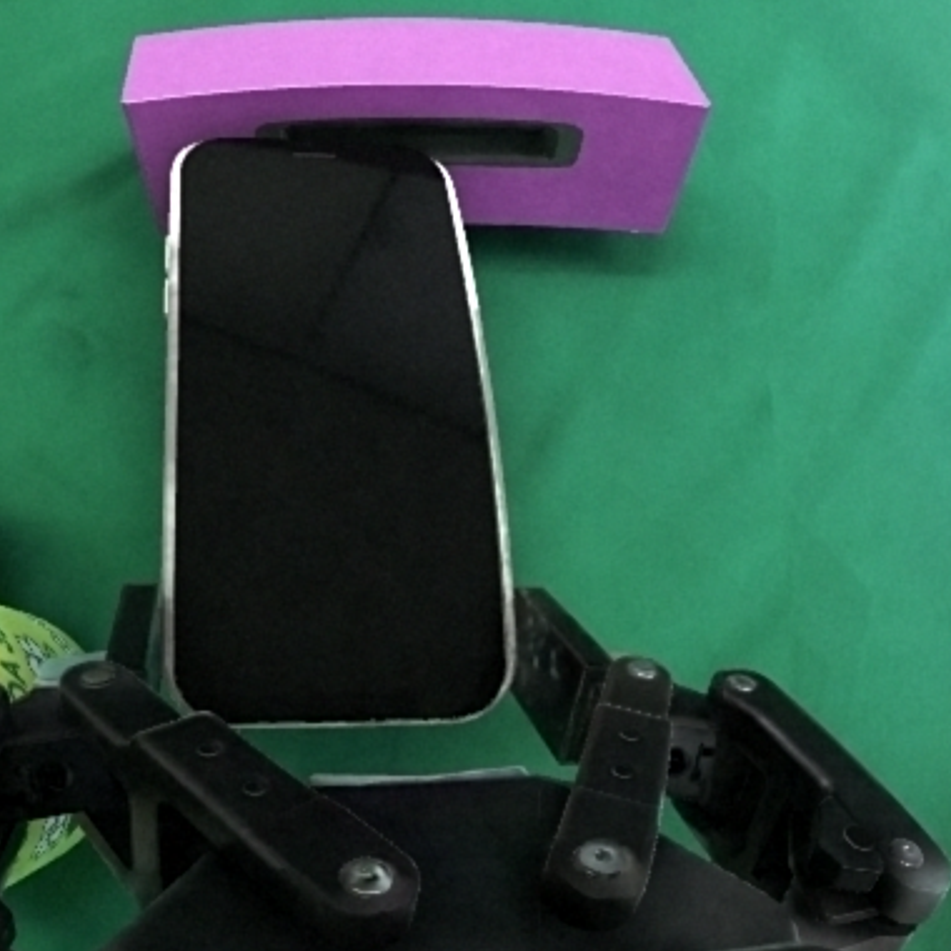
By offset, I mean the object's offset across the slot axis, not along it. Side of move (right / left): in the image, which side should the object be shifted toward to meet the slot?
Right

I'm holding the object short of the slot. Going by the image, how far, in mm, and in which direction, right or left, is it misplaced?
30.6 mm, left

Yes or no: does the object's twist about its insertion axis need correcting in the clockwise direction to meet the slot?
No

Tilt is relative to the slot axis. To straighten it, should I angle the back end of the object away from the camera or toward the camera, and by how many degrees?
Toward the camera, 9 degrees

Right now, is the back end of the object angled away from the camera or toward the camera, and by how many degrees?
Away from the camera, 9 degrees
